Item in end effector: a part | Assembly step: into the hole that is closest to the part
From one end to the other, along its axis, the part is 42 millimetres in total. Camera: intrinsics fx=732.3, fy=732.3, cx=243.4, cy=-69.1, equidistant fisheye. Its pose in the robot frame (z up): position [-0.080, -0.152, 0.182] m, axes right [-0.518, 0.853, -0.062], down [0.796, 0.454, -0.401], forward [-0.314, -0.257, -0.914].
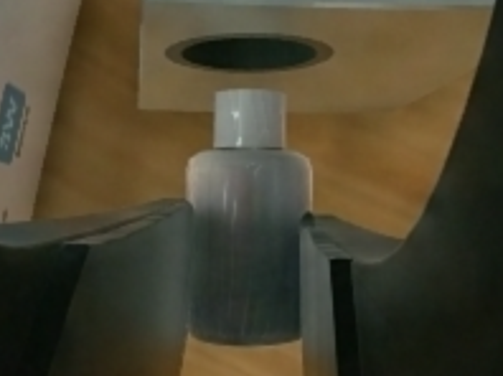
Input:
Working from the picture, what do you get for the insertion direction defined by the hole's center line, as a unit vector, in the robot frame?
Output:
[-0.85, -0.53, 0.00]
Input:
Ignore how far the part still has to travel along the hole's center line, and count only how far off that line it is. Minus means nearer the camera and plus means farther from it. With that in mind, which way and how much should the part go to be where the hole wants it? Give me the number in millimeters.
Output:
-4.0 mm
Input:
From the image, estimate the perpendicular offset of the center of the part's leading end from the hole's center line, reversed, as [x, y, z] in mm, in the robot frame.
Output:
[-0.1, 0.2, 4.0]
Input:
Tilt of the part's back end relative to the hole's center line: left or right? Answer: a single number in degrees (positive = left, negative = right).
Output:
0.8
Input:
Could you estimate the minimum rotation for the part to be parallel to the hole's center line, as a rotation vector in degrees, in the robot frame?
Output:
[2, -3, 1]
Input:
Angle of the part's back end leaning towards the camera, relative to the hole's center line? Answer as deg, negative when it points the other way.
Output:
-3.7
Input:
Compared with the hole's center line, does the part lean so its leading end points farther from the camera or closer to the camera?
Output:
closer
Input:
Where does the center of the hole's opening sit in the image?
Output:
(249, 55)
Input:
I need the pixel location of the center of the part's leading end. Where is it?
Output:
(249, 93)
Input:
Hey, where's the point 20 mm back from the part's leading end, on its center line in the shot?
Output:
(249, 212)
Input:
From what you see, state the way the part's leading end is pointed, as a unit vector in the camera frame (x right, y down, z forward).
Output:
[0.01, -0.94, 0.34]
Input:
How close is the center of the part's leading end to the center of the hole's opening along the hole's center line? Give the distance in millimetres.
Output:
5.7 mm
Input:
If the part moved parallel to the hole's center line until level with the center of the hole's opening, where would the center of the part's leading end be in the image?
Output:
(249, 60)
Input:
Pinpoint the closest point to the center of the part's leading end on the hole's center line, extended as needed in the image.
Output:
(249, 88)
